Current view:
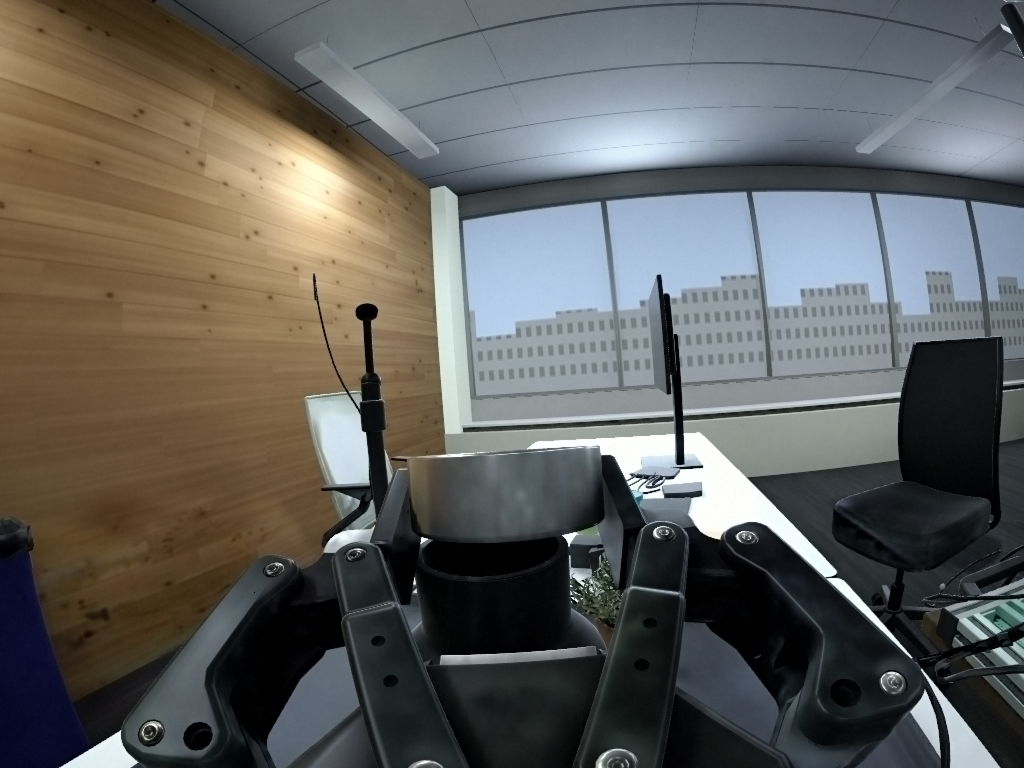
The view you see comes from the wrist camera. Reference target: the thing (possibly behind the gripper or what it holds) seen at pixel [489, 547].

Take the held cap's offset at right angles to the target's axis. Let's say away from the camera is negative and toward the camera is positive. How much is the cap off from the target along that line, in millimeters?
+6.1 mm
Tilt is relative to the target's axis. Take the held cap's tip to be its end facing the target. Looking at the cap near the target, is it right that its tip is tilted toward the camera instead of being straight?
Yes
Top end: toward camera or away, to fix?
toward
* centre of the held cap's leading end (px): (508, 526)
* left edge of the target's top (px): (412, 552)
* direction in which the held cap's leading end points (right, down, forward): [0.07, 0.99, -0.15]
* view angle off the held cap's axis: 82 deg
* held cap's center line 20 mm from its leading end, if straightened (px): (503, 459)
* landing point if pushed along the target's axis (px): (510, 553)
